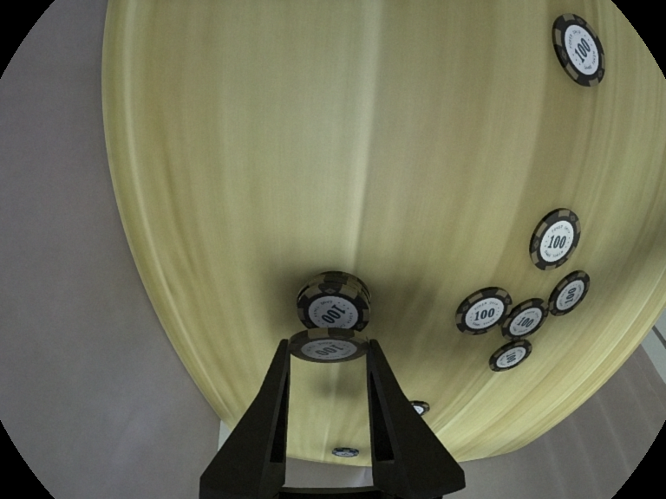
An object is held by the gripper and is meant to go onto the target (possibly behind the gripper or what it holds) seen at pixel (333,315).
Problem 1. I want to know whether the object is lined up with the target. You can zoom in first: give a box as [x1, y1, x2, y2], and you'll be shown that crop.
[270, 240, 420, 390]
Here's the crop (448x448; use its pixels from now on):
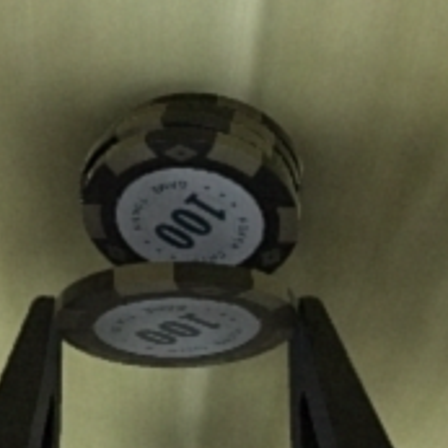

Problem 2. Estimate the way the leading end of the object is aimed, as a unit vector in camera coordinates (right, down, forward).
[-0.02, -0.72, 0.69]

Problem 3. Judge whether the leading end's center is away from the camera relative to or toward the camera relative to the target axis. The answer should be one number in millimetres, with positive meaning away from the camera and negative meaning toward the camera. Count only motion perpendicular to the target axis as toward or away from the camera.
2

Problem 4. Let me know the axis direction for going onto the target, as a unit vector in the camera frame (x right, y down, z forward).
[0.11, -0.51, 0.86]

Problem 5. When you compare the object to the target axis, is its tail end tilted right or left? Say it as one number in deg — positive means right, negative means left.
9

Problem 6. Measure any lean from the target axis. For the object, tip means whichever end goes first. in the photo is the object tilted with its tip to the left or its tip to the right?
left

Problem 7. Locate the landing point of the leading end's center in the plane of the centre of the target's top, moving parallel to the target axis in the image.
(189, 231)

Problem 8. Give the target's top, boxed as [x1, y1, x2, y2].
[81, 138, 300, 295]

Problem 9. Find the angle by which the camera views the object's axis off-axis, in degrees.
68

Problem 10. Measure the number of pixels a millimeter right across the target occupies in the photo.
5.5

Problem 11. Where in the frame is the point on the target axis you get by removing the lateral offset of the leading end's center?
(175, 306)

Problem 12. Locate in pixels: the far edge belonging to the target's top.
(178, 293)

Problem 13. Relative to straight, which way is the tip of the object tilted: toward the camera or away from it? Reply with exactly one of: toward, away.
toward

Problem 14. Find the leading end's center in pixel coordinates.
(176, 312)

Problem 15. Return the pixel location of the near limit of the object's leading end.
(191, 260)

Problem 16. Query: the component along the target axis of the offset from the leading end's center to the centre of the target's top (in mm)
19

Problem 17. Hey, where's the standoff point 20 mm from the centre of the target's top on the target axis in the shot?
(175, 309)
